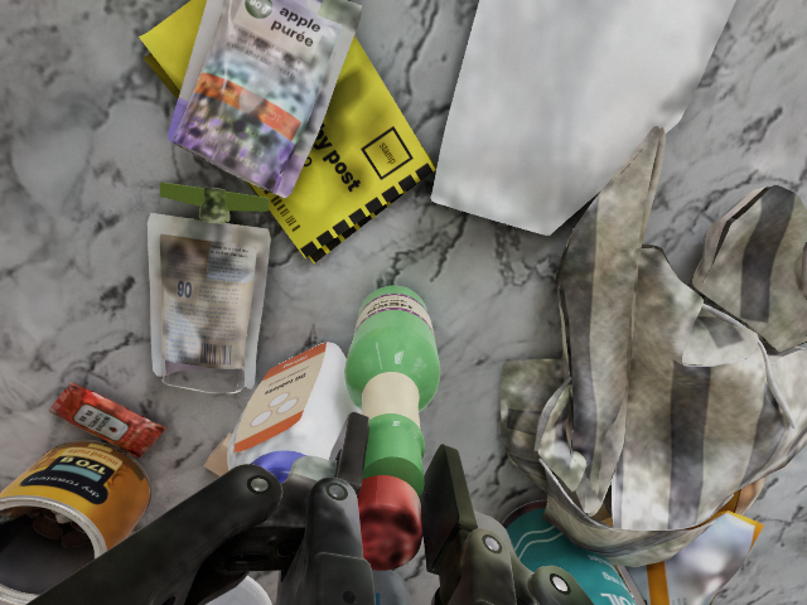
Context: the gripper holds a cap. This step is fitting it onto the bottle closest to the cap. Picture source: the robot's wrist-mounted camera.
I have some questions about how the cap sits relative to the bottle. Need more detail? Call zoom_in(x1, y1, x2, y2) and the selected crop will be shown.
zoom_in(300, 425, 480, 605)
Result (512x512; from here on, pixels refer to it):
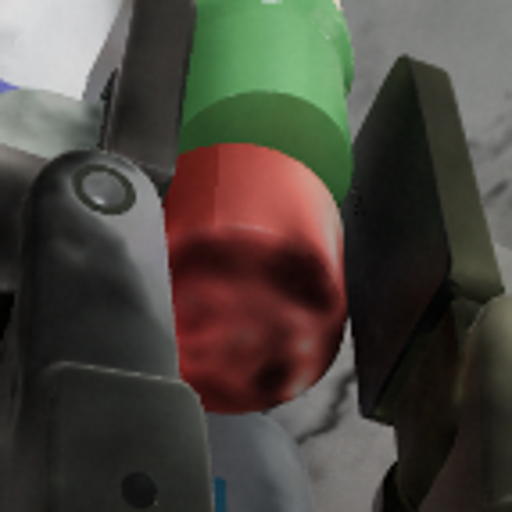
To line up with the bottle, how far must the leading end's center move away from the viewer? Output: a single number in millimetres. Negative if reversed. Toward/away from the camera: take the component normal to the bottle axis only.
-7
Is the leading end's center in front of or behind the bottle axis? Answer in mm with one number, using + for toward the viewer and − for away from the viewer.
-7
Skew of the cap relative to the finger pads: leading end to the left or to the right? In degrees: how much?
right, 2 degrees
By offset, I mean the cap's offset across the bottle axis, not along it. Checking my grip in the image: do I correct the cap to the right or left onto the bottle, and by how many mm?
Right, 3 mm
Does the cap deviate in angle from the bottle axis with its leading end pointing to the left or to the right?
right
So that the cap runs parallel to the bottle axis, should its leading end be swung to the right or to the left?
left
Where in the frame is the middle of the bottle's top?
(259, 172)
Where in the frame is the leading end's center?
(234, 234)
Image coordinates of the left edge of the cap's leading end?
(126, 236)
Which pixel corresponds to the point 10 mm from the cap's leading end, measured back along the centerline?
(229, 303)
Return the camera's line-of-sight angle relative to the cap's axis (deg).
41 degrees
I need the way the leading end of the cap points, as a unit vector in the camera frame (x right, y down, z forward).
[0.01, -0.27, 0.96]
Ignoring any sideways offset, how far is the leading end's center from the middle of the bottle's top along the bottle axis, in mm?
1 mm
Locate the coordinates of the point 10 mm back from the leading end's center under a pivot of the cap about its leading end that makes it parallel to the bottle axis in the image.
(236, 304)
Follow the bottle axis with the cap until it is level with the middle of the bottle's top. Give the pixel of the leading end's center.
(234, 227)
